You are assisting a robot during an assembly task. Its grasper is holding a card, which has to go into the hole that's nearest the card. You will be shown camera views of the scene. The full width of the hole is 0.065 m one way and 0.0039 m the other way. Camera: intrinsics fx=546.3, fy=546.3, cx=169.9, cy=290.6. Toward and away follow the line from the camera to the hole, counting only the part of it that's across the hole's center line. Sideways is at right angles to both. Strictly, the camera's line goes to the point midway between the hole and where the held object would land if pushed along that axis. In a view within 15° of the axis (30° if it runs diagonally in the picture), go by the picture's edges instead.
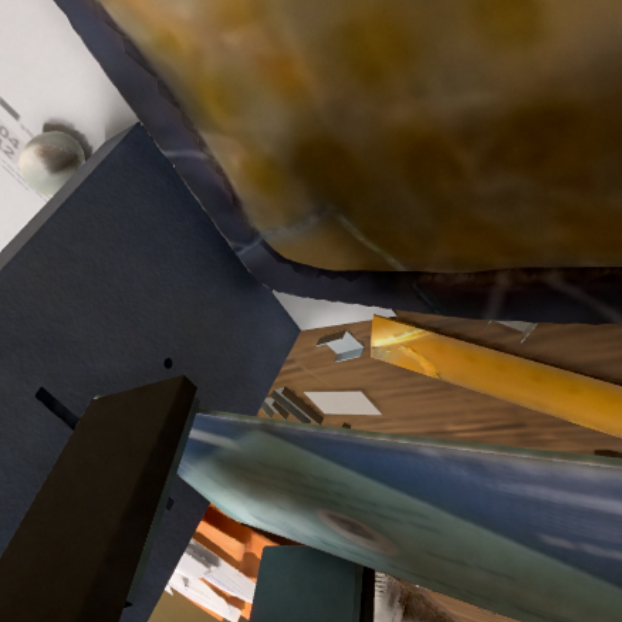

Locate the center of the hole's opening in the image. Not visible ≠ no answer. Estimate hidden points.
(109, 453)

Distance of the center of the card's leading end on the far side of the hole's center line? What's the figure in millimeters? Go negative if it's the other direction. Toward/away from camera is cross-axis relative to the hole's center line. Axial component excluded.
+2.3

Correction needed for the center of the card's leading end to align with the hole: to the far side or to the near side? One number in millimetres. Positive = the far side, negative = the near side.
-2.3

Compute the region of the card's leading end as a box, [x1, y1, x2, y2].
[94, 398, 225, 514]

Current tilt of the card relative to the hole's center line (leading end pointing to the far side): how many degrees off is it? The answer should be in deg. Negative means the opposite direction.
+1.0

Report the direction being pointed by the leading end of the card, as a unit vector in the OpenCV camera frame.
[-0.58, 0.09, 0.81]

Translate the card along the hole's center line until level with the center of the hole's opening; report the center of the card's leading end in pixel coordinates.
(117, 448)

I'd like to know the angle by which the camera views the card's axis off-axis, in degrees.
36.5

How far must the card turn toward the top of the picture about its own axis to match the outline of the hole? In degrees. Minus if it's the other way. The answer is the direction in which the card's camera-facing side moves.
+0.8

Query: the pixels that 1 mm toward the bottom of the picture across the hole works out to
3.3

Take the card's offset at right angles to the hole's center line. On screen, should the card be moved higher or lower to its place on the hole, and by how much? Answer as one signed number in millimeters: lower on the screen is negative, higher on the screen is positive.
-2.2 mm

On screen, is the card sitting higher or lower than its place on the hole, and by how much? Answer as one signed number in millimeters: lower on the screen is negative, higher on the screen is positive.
+2.2 mm

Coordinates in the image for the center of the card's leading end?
(164, 461)
